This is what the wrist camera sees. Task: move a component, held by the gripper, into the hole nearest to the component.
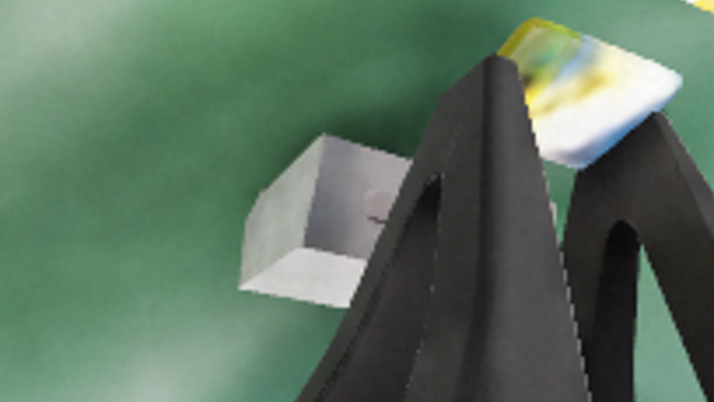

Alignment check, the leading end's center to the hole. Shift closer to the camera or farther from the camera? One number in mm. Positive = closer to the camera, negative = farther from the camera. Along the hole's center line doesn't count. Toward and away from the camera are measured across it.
4.4

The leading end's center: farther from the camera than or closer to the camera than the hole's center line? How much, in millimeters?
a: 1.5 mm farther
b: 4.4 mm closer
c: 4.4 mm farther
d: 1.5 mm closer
c

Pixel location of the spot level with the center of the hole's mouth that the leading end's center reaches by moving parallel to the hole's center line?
(446, 187)

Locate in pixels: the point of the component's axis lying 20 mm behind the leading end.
(603, 59)

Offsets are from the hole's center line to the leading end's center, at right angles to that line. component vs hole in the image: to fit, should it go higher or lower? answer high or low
low

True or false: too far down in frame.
False

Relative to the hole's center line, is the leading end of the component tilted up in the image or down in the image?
down

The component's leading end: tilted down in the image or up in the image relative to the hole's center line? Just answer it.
down

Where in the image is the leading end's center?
(517, 146)

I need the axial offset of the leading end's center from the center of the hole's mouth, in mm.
20.5 mm

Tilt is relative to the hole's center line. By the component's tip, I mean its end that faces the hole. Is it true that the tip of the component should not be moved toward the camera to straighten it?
Yes

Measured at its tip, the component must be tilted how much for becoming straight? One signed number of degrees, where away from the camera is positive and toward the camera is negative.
+6°

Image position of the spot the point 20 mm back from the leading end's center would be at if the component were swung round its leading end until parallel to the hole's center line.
(612, 90)

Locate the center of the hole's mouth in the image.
(437, 221)

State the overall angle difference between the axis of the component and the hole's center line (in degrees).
13 degrees

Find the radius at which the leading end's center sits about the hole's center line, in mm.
6.0 mm
